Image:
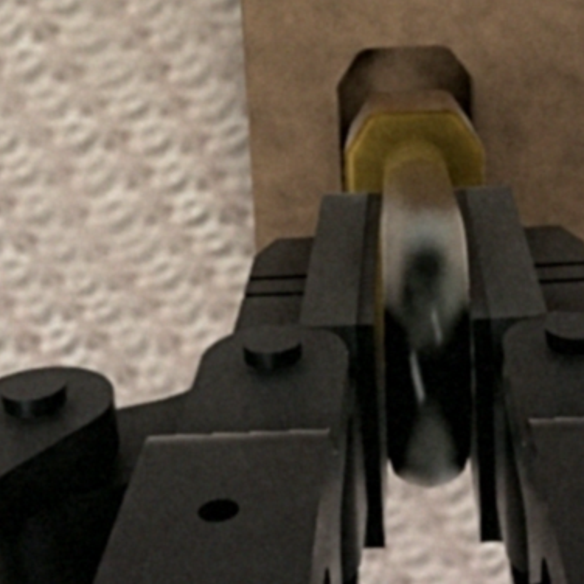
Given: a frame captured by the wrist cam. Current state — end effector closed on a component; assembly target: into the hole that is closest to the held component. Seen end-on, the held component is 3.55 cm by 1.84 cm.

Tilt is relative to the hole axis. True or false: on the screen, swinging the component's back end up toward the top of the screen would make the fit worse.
True

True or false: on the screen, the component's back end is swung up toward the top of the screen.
True

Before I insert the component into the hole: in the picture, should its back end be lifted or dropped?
Dropped

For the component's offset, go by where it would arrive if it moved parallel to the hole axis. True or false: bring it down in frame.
False
